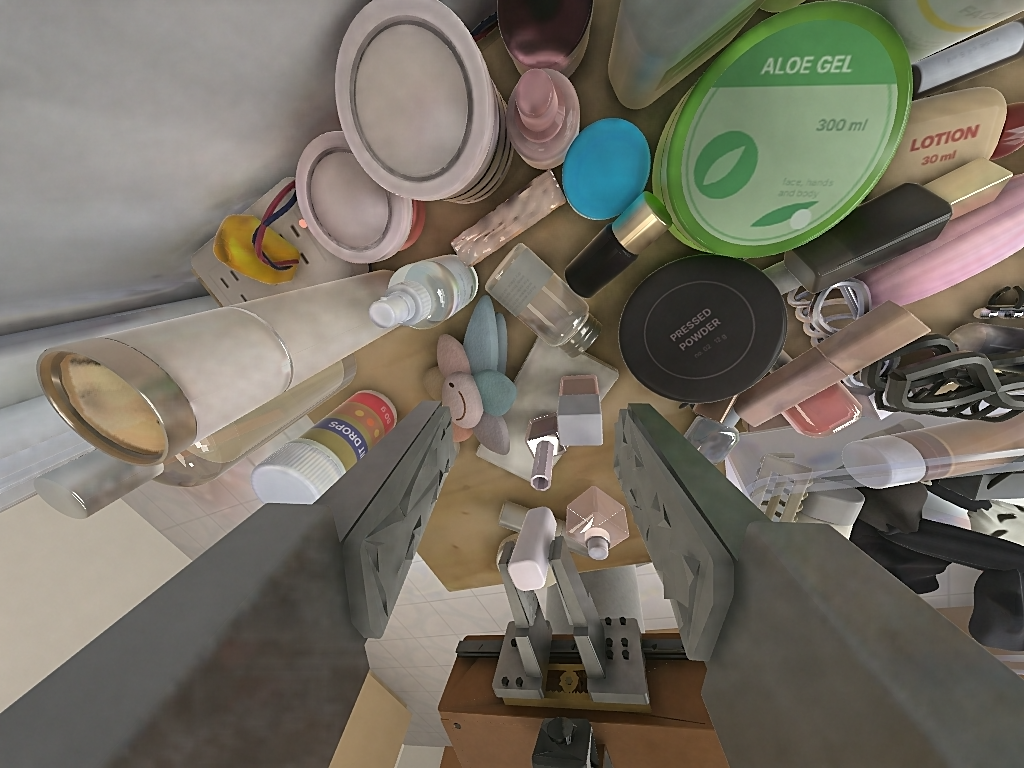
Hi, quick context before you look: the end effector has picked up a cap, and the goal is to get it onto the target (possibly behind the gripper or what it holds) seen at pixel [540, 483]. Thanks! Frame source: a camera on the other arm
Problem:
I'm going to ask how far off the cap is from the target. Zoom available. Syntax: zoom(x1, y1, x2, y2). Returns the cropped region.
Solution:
zoom(460, 440, 640, 620)
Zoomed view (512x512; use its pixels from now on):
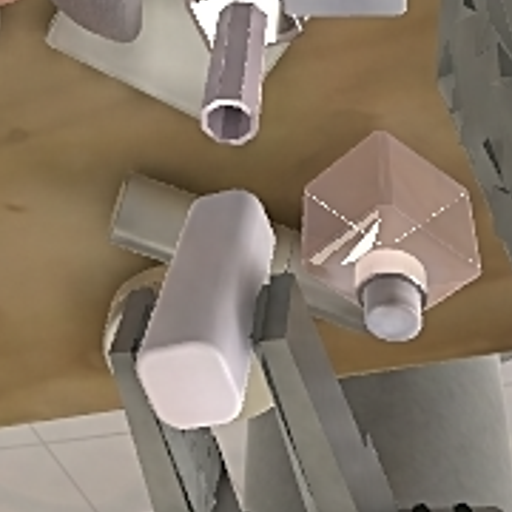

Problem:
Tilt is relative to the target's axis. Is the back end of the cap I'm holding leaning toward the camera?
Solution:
Yes.

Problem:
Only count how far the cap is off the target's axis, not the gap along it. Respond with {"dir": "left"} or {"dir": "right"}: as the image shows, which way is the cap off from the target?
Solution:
{"dir": "right"}

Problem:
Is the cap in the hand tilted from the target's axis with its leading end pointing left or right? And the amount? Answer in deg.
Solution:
6 degrees right

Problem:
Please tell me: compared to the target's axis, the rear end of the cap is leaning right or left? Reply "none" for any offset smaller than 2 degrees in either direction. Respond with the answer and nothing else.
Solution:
left

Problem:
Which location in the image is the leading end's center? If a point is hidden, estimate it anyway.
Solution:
(231, 226)

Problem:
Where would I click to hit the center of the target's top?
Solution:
(229, 122)

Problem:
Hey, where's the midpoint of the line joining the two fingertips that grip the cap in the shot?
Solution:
(203, 317)

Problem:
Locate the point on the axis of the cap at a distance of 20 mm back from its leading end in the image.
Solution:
(214, 290)

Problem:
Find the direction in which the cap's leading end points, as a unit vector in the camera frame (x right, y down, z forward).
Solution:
[0.25, -0.21, 0.94]

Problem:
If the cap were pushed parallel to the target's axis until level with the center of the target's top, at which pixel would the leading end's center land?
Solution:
(244, 120)

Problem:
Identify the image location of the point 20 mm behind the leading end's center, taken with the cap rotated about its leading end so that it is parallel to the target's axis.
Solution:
(221, 311)
